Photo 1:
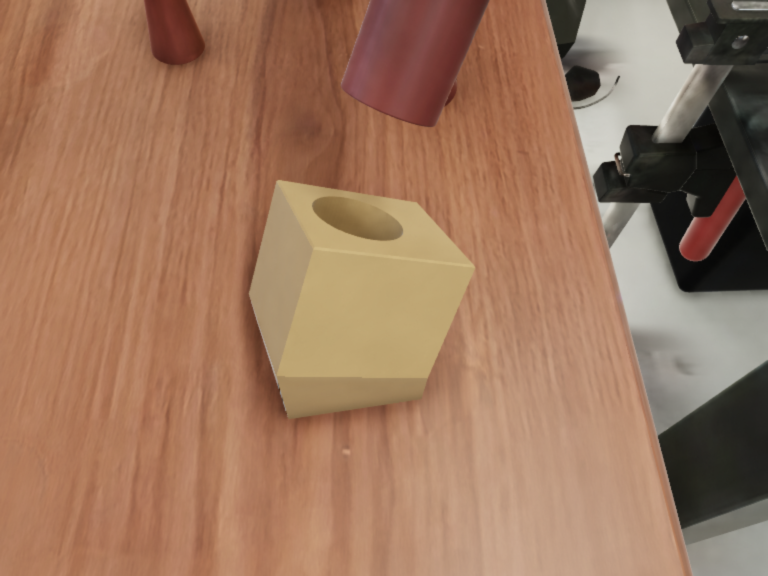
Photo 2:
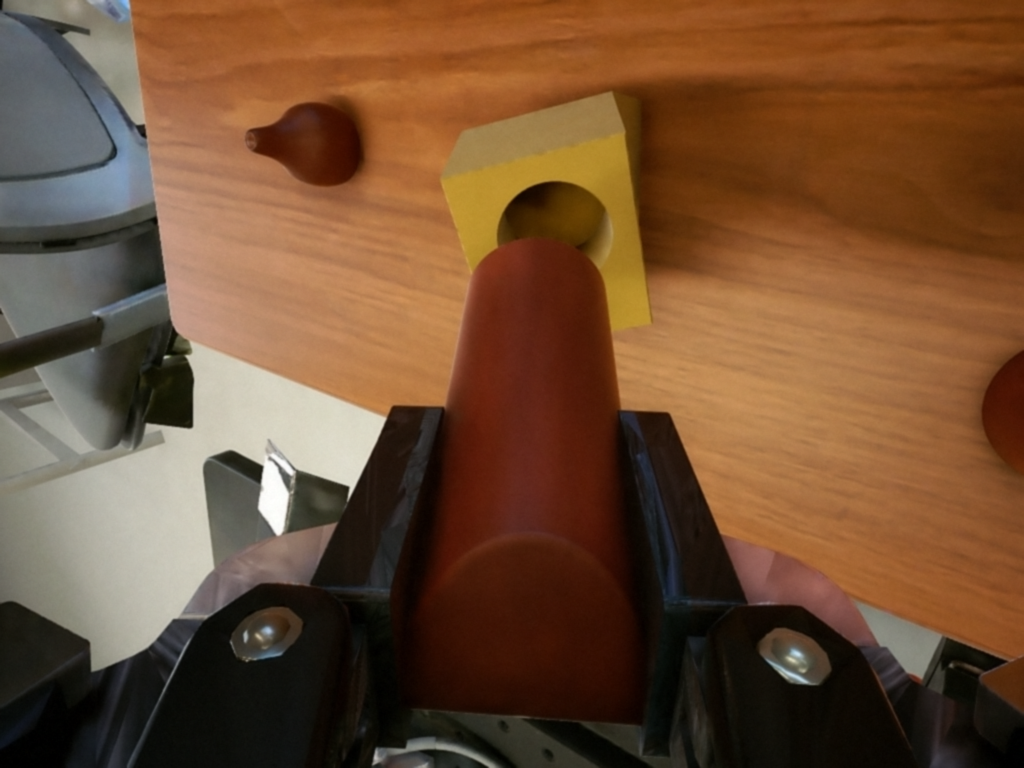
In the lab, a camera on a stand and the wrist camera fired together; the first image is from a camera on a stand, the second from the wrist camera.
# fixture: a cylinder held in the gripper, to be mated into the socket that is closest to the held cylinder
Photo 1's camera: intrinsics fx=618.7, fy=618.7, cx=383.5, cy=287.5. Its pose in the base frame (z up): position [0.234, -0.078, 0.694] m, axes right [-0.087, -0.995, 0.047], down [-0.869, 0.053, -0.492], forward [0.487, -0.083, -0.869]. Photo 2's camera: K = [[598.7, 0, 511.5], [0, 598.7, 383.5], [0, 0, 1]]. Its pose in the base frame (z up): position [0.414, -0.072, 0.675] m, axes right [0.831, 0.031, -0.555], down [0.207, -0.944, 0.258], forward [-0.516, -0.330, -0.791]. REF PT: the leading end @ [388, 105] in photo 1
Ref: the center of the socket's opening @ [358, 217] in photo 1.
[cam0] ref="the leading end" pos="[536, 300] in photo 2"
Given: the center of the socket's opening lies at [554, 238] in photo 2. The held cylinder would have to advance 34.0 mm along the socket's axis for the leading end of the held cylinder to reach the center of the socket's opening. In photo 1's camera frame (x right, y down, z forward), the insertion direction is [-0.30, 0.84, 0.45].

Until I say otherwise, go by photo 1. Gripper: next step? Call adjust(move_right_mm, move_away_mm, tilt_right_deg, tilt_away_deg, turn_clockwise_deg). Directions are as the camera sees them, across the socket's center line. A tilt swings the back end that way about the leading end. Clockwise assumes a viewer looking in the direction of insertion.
adjust(1.4, 3.9, -4, -1, 0)
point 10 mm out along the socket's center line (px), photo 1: [368, 186]
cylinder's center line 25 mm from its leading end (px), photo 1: [426, 8]
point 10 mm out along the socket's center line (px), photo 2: [554, 256]
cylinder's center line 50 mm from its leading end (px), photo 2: [529, 510]
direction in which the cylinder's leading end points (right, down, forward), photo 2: [0.05, -0.66, 0.75]
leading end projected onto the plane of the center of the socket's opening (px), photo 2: [539, 230]
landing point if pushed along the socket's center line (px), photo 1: [352, 220]
